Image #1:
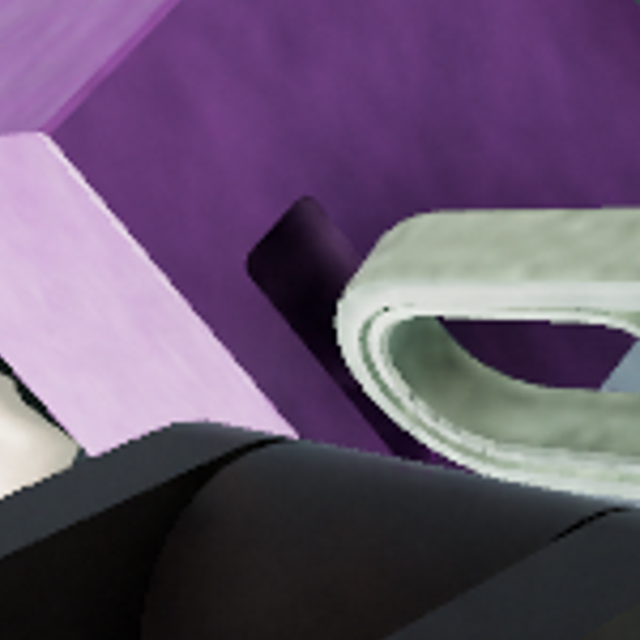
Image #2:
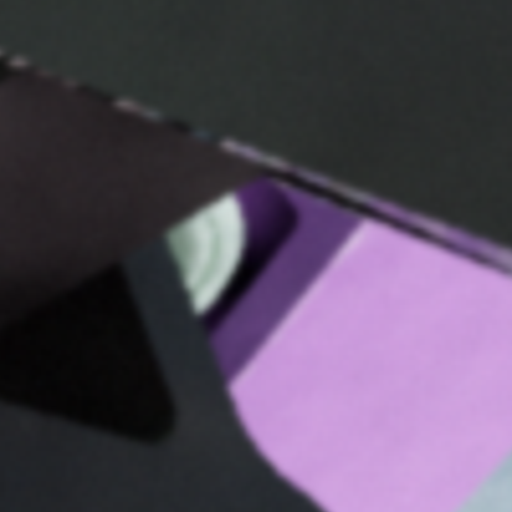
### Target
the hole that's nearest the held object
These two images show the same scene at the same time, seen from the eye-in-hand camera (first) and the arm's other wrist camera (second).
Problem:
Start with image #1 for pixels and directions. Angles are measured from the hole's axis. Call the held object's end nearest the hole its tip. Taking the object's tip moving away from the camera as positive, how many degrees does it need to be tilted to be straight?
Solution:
12°
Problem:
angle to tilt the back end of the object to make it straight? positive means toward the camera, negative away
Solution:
+12°
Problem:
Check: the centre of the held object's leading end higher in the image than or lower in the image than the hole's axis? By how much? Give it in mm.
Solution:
lower, 0.5 mm
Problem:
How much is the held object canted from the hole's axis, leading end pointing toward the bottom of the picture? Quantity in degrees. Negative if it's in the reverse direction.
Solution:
+1
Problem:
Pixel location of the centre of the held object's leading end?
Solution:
(375,346)
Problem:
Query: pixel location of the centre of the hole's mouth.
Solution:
(363,338)
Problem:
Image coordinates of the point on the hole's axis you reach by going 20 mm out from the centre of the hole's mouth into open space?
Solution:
(548,351)
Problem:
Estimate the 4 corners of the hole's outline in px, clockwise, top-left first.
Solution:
(307,188), (477,407), (416,482), (239,263)
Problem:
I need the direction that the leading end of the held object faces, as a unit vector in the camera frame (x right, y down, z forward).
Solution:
[-0.71, -0.04, 0.70]
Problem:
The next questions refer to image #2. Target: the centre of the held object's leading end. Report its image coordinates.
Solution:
(200,278)
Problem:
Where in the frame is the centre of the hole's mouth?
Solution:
(209,281)
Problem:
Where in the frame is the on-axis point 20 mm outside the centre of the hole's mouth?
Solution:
(16,251)
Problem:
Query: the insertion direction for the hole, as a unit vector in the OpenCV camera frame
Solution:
[0.77, 0.19, 0.61]
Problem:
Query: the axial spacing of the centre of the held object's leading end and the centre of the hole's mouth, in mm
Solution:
1.4 mm
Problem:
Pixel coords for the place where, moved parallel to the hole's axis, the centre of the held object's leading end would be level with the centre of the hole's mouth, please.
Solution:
(213,280)
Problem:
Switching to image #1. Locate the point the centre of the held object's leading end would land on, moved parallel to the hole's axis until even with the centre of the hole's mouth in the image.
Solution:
(364,345)
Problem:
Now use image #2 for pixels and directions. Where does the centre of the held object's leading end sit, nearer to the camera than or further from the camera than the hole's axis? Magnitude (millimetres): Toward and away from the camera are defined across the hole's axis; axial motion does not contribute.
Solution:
nearer, 0.5 mm
